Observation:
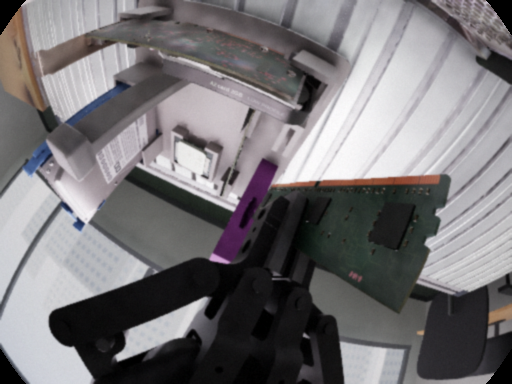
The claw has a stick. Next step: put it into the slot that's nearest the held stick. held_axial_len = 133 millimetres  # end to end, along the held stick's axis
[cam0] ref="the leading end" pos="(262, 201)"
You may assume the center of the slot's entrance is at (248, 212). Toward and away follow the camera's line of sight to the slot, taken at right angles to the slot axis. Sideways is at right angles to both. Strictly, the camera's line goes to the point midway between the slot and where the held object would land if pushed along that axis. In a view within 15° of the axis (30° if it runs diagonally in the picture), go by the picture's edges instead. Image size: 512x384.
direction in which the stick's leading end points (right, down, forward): [-0.22, -0.01, 0.98]
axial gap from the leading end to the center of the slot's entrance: 26.9 mm
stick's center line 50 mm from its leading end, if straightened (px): (291, 159)
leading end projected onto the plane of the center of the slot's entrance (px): (252, 216)
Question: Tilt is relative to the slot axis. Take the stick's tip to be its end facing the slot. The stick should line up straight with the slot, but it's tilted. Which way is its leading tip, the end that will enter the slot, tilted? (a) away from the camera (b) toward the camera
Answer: a
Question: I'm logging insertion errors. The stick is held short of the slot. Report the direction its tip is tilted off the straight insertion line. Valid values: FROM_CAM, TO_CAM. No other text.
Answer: FROM_CAM
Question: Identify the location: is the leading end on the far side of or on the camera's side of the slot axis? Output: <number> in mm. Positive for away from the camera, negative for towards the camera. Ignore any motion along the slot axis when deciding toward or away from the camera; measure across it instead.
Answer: -1.9
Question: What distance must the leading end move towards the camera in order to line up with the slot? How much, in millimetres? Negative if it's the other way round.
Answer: -1.9
